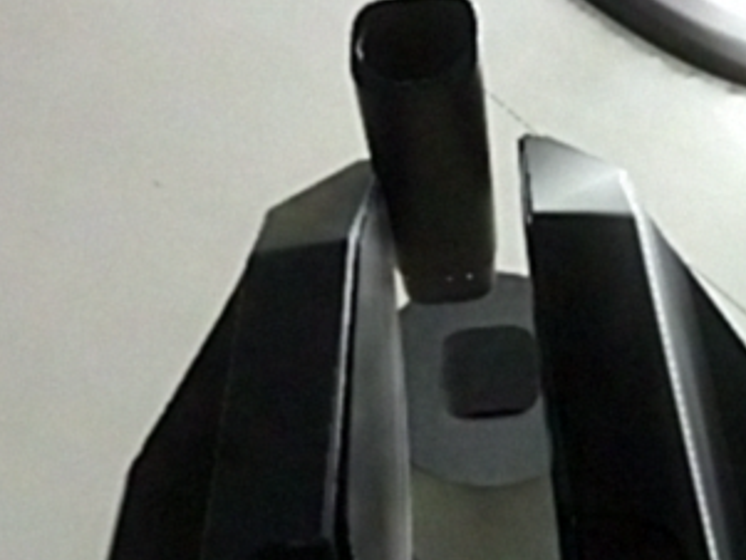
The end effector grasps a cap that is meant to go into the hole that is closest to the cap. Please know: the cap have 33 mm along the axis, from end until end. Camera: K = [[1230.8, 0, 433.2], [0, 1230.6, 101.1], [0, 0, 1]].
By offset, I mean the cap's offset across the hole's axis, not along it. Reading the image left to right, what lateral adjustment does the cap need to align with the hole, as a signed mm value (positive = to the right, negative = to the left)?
+2.9 mm
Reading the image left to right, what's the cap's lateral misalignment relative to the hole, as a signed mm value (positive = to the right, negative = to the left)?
-2.9 mm
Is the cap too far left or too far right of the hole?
left
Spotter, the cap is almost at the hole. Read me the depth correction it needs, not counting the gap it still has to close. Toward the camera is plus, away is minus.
+2.7 mm
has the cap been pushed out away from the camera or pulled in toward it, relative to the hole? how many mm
pushed out away from the camera, 2.7 mm
